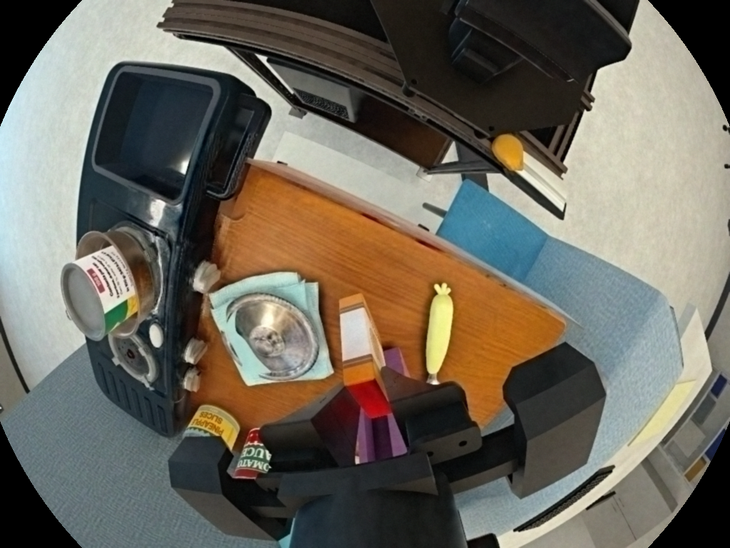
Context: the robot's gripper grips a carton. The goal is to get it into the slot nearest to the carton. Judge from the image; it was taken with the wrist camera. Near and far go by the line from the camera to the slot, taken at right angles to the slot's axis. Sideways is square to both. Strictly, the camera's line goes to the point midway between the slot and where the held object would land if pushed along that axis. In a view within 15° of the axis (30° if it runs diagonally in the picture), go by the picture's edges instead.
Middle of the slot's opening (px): (376, 425)
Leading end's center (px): (375, 373)
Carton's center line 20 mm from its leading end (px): (367, 358)
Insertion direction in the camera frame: [0.32, 0.80, 0.51]
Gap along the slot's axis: 32 mm
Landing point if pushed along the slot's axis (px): (387, 394)
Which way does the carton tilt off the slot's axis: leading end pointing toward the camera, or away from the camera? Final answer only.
Away
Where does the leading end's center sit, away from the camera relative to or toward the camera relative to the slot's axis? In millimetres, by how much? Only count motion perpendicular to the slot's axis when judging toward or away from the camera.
21 mm away
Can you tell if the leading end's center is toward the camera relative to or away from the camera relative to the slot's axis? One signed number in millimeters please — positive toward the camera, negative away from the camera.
-21
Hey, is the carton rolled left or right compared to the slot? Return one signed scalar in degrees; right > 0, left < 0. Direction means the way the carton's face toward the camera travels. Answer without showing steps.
1
